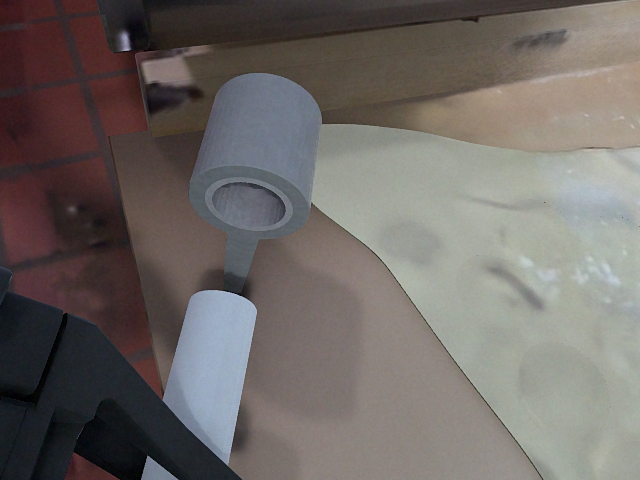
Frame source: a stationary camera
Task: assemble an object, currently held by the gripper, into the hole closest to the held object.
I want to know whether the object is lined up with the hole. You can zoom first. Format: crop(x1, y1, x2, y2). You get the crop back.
crop(70, 130, 420, 480)
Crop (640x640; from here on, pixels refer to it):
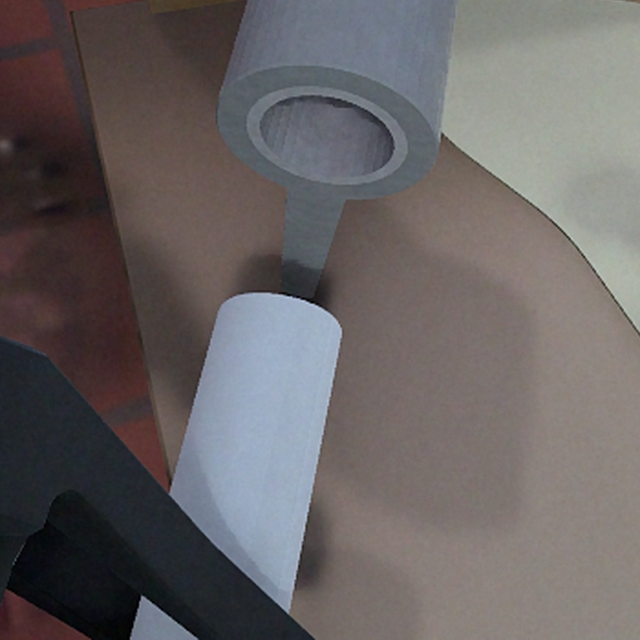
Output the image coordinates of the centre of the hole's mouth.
(327, 138)
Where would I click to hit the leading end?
(281, 321)
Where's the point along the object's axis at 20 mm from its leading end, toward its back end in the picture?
(259, 418)
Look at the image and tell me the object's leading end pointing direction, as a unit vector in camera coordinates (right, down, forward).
[0.10, -0.83, 0.55]
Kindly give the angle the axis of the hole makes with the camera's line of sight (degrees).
55°
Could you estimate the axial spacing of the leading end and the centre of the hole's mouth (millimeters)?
34.7 mm
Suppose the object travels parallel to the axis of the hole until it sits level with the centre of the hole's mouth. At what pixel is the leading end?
(312, 177)
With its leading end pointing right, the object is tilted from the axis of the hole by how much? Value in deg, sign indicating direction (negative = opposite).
1
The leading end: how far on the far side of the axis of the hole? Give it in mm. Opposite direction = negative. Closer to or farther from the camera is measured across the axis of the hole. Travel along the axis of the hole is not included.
15.2
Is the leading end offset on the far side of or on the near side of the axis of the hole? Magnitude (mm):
far side, 15.2 mm
